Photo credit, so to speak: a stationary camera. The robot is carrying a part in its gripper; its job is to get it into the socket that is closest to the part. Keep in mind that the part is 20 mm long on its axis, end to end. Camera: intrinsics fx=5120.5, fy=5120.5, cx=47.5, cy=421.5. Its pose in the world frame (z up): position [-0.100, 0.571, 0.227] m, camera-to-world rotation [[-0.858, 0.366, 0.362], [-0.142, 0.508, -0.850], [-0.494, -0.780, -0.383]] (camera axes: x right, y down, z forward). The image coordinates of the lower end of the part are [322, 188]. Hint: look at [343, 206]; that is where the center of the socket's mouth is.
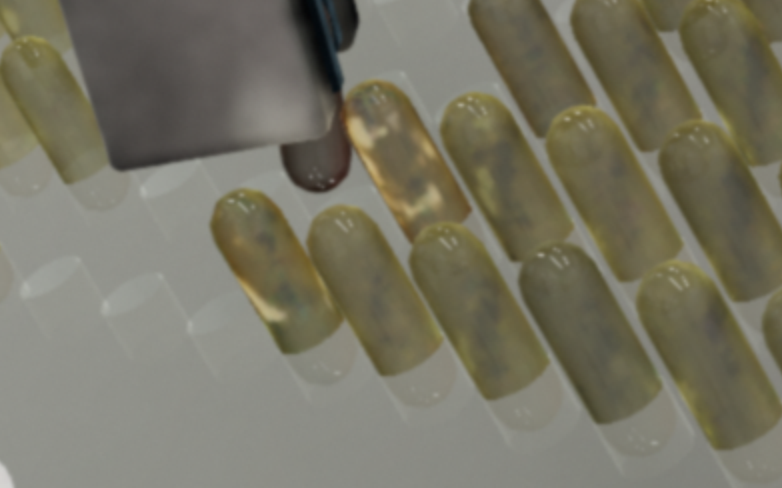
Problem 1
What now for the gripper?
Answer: Swing the part's top 18° left and 8° away from the camera, pivoting on its bottom. Move the part 0.08 cm right and 0.24 cm away from the camera. Then slide it straight in.
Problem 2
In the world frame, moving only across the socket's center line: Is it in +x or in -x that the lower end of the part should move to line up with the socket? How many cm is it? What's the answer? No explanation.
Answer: 0.00 cm
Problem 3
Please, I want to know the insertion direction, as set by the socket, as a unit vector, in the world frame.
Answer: [0.00, 0.00, -1.00]
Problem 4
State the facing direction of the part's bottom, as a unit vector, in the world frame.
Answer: [0.34, -0.02, -0.94]
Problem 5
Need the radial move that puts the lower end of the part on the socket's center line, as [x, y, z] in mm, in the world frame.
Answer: [0.0, -2.6, 0.0]
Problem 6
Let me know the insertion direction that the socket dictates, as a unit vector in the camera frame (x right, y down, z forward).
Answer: [0.49, 0.78, 0.38]
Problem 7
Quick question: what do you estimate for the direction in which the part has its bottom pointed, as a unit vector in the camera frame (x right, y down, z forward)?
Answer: [0.18, 0.85, 0.50]
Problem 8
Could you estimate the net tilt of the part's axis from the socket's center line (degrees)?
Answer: 20°
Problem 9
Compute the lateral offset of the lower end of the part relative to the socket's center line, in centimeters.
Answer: 0.26 cm
